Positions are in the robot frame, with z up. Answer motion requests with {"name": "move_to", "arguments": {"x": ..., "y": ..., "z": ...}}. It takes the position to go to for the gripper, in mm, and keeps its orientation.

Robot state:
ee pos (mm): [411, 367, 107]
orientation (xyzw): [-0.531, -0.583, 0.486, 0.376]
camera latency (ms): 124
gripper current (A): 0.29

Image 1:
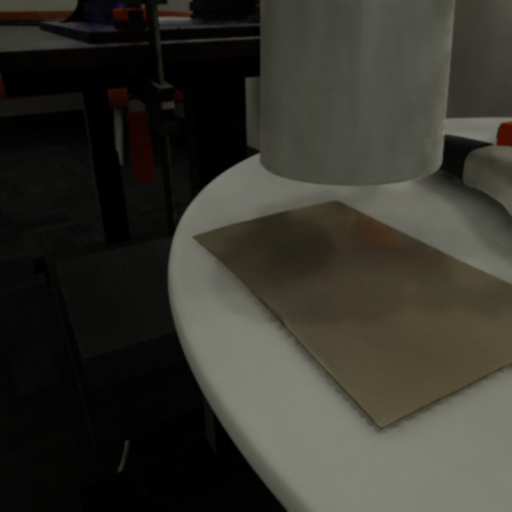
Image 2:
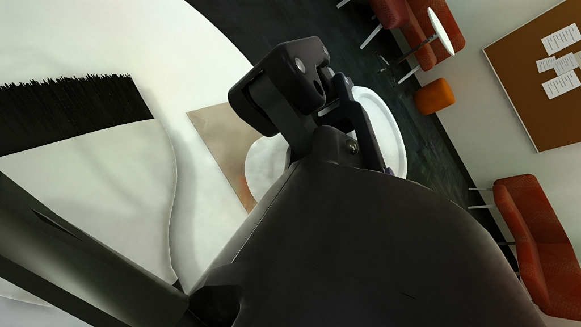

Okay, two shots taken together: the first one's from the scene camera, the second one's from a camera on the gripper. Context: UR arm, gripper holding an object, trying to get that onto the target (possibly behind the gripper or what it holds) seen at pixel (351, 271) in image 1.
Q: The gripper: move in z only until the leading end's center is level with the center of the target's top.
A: {"name": "move_to", "arguments": {"x": 411, "y": 367, "z": 63}}
